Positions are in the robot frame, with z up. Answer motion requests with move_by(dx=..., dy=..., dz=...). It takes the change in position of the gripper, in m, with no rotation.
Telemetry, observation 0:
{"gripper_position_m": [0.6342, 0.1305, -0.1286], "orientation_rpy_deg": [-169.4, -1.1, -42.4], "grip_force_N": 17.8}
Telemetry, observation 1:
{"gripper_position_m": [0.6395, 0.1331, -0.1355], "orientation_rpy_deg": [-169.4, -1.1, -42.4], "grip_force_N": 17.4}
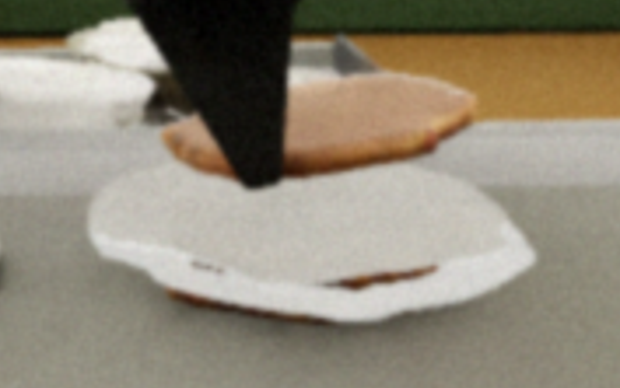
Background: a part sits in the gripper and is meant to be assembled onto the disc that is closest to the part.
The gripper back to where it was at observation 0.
move_by(dx=-0.0053, dy=-0.0026, dz=0.0069)
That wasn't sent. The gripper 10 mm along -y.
move_by(dx=0.0000, dy=-0.0100, dz=0.0000)
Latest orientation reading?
[-169.4, -1.1, -42.4]
